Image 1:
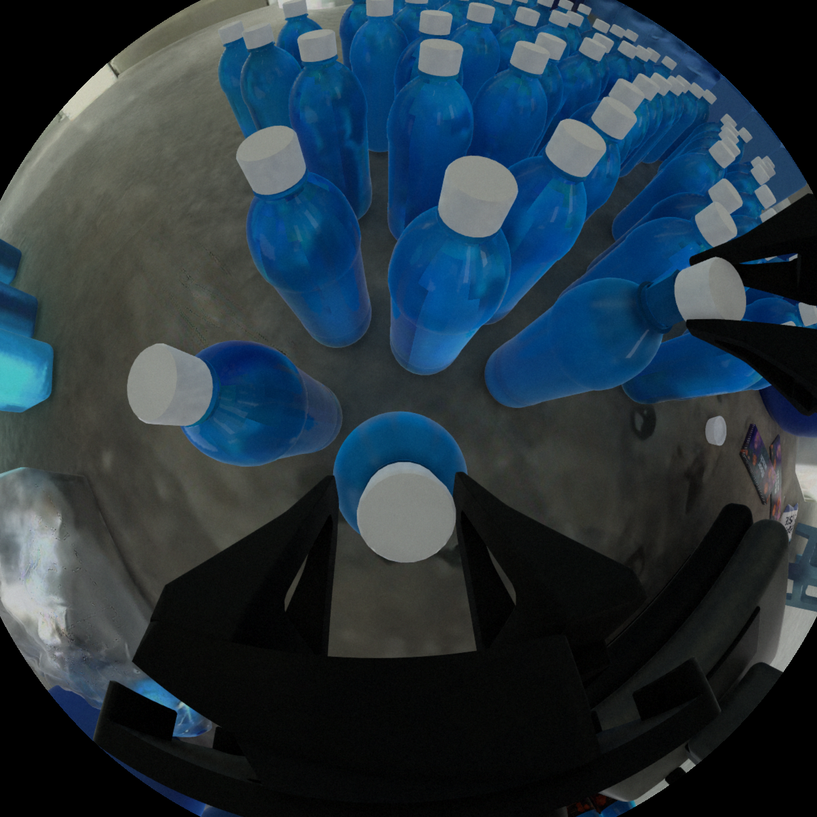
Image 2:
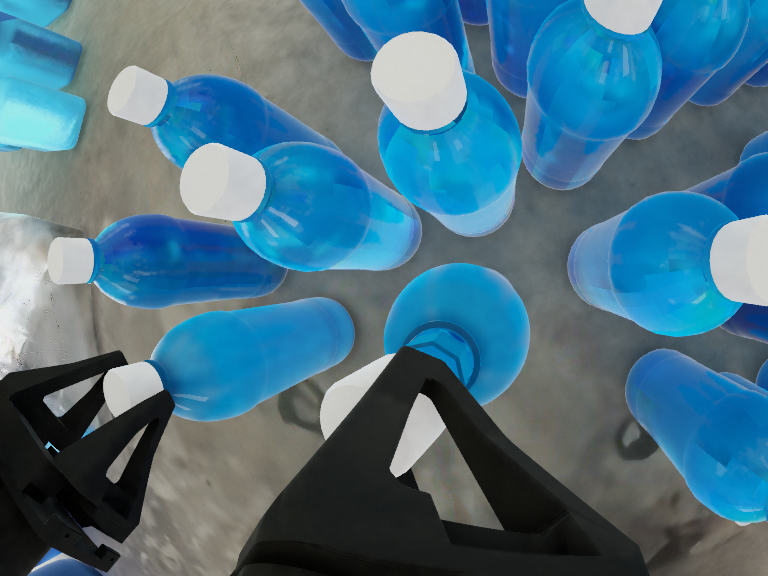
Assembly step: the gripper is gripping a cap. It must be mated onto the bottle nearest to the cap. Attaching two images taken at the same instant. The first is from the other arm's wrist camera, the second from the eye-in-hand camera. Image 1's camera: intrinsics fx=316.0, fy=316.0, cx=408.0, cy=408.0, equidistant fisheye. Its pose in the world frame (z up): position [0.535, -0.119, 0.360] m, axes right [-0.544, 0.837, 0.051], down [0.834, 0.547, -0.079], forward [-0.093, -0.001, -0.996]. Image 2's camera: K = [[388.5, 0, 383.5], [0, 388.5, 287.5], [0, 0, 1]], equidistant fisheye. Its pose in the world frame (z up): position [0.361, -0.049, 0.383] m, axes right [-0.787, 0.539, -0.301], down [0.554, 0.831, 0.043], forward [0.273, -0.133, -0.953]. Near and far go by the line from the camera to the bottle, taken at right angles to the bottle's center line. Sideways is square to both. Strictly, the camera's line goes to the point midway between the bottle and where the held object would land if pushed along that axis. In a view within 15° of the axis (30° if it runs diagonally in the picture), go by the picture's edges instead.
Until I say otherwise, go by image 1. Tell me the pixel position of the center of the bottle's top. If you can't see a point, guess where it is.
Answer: [686, 291]

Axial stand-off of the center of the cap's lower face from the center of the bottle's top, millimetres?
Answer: 7.0 mm

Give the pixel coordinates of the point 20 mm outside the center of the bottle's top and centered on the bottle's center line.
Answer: [713, 277]

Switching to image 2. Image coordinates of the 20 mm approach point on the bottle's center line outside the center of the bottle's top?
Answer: [412, 398]

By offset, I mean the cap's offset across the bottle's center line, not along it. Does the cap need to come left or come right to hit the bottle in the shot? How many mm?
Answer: Right, 5.3 mm

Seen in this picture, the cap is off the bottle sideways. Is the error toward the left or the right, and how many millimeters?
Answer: Toward the left, 5.3 mm

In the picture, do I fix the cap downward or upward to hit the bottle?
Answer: Fix it upward in the picture.

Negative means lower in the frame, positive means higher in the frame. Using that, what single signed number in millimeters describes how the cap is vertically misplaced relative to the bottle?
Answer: -5.3 mm

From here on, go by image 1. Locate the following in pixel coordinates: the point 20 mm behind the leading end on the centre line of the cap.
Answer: [722, 291]

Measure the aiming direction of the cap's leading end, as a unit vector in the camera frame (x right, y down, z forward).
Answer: [0.13, -0.12, 0.98]

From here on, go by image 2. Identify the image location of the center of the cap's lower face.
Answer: [405, 399]

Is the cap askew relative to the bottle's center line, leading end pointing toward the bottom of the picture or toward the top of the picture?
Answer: up

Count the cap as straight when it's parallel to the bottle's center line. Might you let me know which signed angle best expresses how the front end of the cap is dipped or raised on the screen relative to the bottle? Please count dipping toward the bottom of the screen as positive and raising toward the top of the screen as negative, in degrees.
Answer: -7°

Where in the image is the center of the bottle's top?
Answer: [426, 379]

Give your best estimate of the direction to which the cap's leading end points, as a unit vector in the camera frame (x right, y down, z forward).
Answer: [0.52, -0.15, 0.84]

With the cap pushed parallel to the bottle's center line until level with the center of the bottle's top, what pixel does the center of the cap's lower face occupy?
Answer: [410, 393]

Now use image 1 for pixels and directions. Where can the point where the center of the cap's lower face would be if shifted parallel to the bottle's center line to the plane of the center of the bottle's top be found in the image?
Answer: [686, 303]

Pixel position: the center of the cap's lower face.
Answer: [695, 298]

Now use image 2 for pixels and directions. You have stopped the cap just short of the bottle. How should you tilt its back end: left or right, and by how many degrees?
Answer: Right, 14°

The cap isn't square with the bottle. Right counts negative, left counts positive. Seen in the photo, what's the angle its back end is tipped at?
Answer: 14°

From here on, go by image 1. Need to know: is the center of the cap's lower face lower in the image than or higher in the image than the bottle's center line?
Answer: lower

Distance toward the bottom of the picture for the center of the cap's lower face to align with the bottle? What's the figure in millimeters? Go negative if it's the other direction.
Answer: -5.2
